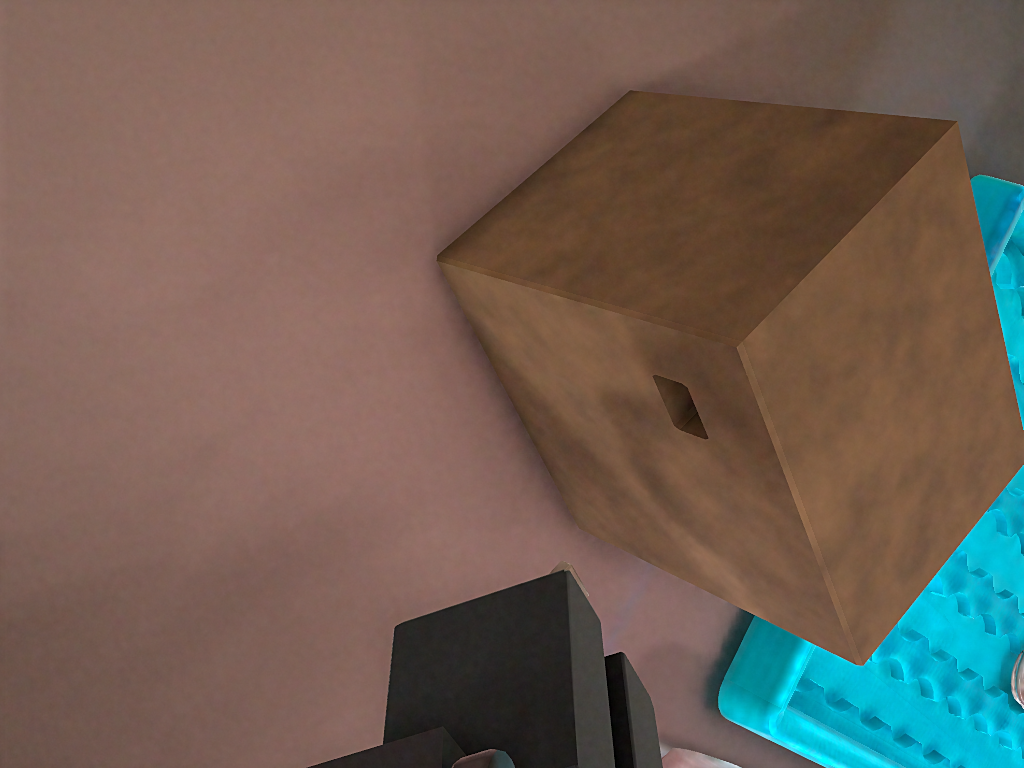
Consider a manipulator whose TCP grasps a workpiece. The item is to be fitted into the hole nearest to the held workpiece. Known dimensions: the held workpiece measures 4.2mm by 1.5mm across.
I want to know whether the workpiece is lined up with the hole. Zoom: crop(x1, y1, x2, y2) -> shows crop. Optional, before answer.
crop(510, 310, 820, 620)
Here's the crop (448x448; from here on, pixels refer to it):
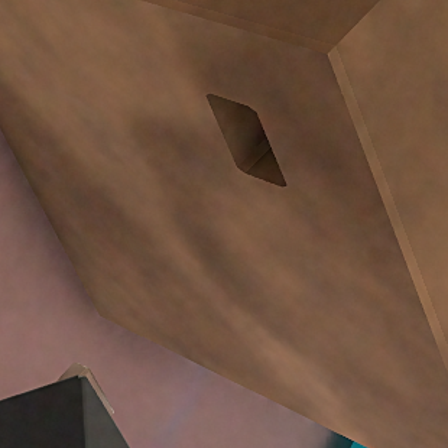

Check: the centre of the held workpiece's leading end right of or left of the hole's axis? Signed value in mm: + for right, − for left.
+3.8

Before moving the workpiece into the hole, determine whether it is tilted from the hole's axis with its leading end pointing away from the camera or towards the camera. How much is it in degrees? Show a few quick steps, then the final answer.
If it were straight, the workpiece would be seen about 73° from end-on
It's seen about 72° from end-on
Its back end leans 73 - 72 = 1° towards the camera, so its leading end points away from the camera
=> Away, 1 deg

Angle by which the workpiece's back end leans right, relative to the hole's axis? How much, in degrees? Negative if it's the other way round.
+1

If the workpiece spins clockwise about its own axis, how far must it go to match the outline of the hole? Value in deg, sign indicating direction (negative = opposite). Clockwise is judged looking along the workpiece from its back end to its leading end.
+3

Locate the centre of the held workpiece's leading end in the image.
[95, 386]

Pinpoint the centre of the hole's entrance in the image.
[246, 140]

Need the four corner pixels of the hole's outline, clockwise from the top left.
[203, 91], [254, 108], [288, 189], [238, 171]

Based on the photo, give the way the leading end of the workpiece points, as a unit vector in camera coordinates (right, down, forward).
[0.66, -0.64, 0.38]

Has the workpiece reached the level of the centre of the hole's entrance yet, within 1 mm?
No

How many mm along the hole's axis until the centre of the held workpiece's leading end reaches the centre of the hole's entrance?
18.9 mm

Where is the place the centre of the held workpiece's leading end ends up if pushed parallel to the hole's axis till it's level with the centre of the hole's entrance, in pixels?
[291, 179]
